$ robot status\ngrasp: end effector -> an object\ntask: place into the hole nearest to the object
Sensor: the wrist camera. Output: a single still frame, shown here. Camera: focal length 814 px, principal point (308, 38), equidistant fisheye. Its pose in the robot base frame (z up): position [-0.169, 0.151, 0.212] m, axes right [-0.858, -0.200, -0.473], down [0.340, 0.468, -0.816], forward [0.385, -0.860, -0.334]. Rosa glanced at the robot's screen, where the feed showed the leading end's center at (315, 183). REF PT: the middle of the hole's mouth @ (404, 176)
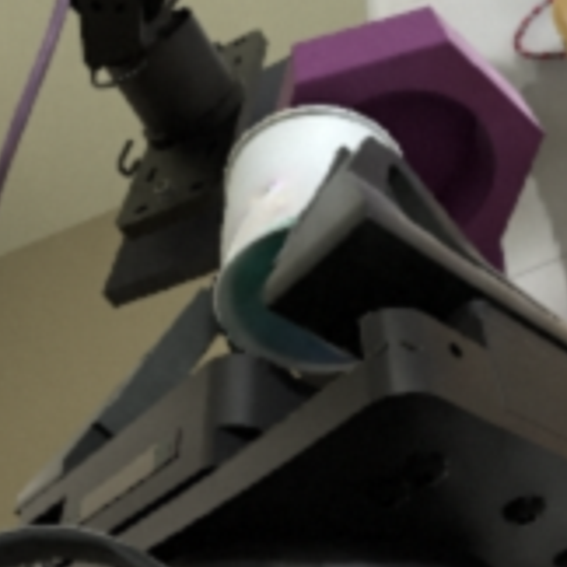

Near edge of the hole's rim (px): (389, 91)
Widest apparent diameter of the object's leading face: 181 px
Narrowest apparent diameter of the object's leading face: 145 px
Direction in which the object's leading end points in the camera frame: [-0.03, -0.44, 0.90]
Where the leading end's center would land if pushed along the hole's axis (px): (314, 176)
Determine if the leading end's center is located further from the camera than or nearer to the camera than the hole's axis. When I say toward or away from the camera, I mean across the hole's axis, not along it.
Nearer
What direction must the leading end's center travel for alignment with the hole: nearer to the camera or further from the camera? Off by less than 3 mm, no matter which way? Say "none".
Further
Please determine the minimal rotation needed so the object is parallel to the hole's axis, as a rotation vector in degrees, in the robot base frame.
[4, 1, 3]
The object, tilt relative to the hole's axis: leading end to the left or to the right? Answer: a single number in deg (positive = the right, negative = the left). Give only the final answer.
2
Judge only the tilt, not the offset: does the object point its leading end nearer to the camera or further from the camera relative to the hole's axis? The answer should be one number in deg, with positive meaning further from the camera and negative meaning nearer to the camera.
-5
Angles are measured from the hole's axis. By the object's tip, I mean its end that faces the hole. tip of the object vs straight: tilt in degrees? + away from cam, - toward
-5°
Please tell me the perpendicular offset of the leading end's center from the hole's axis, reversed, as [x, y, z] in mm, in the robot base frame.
[-20.5, -5.9, -12.2]
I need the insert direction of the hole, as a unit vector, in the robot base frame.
[0.28, -0.96, 0.00]
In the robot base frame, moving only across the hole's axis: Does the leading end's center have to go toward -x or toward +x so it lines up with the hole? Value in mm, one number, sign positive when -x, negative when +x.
21
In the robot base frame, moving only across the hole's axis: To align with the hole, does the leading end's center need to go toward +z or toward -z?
-z
